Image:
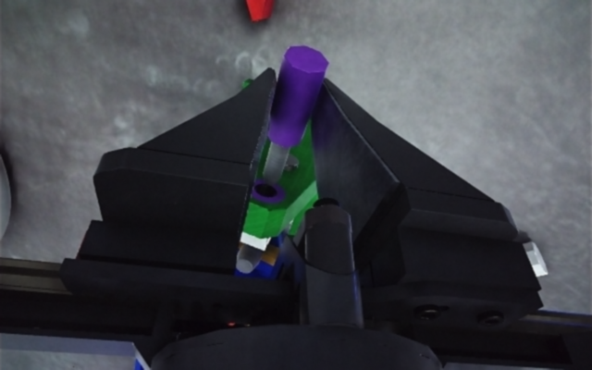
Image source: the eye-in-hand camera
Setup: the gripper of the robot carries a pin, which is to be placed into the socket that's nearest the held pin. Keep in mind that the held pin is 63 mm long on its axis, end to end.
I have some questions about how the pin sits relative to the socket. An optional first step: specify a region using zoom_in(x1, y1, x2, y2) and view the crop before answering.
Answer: zoom_in(200, 100, 300, 200)
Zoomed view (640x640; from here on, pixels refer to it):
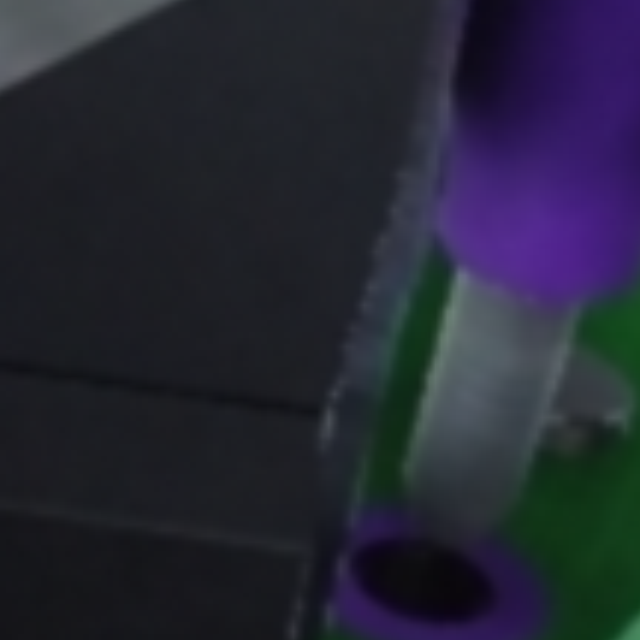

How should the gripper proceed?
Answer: Swing the pin's back end 19.7° farther from the camera, pivoting on its leading end. Shift the pin 1 mm left and 4 mm closer to the camera. Then push it straight in.

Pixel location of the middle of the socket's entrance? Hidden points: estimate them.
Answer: (423, 582)

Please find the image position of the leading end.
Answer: (451, 517)

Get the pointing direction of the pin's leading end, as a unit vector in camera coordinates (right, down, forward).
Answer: [-0.24, 0.61, 0.76]

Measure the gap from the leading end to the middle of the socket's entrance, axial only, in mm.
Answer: 3 mm

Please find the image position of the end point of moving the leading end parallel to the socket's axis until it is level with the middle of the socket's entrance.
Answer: (440, 558)
